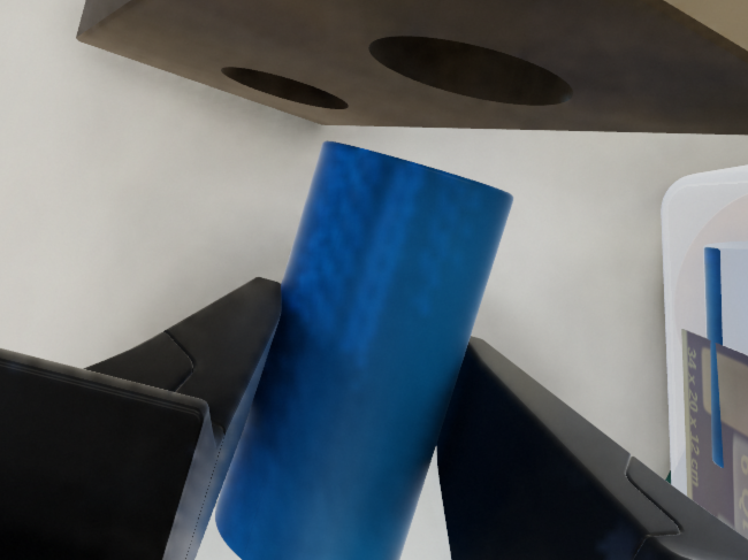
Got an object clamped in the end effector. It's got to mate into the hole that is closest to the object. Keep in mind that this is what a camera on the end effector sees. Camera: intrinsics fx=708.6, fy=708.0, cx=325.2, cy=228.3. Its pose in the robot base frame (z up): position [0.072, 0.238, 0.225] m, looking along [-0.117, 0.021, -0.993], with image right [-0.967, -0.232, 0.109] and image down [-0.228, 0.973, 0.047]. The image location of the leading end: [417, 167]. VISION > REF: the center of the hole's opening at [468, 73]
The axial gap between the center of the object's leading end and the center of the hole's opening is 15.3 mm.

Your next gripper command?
Swing the object's tail end 3 degrees towards the camera, pivoting on its leading end. Move the object 3 mm right. Then guide it straight in.
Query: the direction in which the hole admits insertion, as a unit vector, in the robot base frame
[-0.03, -1.00, 0.00]
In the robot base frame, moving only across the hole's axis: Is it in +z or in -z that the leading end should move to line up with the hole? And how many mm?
1 mm +z
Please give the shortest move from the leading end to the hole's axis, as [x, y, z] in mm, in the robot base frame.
[-3.4, 0.1, 0.8]
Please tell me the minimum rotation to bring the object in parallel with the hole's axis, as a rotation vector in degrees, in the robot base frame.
[4, 0, 1]
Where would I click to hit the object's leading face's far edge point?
[418, 171]
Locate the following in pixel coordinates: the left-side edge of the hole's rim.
[368, 49]
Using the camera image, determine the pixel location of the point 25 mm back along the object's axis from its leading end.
[369, 326]
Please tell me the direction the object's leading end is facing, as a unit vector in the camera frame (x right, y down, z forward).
[0.28, -0.96, -0.08]
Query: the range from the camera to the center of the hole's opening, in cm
10.9 cm
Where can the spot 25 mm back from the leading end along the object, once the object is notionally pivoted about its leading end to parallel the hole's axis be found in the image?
[373, 329]
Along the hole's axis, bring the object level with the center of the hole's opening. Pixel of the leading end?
[445, 68]
